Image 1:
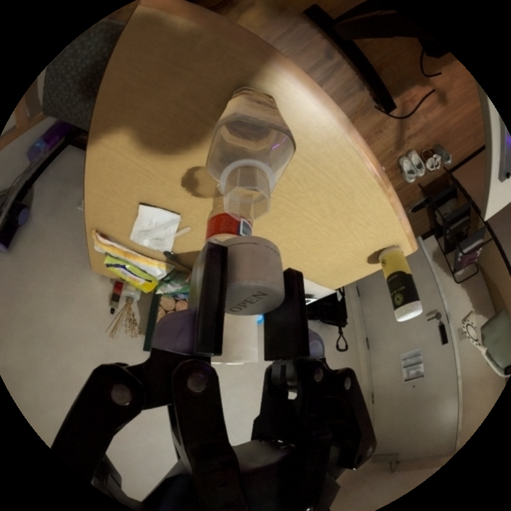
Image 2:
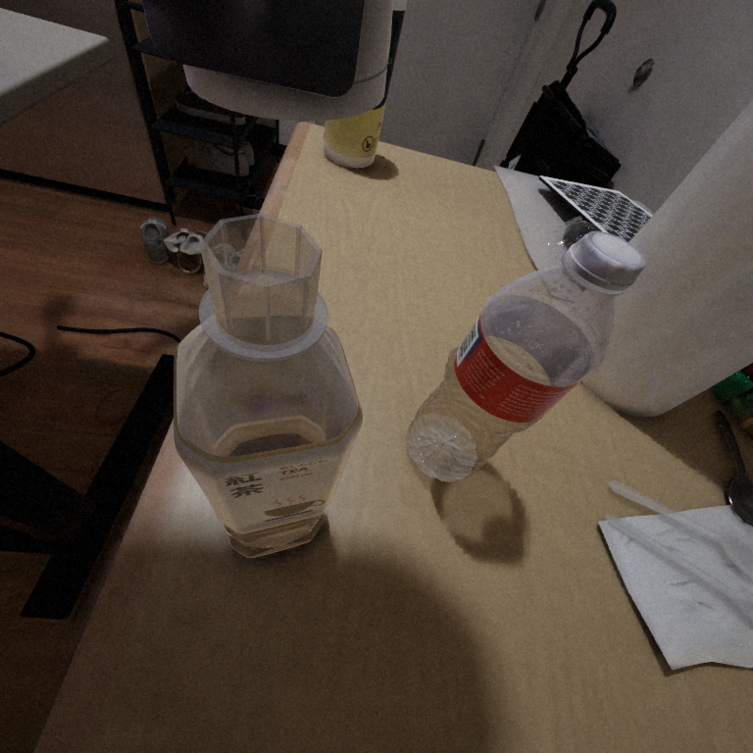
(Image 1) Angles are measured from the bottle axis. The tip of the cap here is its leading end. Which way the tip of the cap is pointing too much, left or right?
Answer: It points too much to the left.
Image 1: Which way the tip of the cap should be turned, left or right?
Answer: It should be turned to the right.
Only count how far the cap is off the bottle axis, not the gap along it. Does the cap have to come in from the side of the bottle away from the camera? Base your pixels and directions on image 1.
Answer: Yes
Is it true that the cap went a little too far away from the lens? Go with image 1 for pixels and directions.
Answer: Yes
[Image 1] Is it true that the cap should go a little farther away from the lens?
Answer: No
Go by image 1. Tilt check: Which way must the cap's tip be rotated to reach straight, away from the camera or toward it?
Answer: The tip must be rotated 5.7° toward the camera.
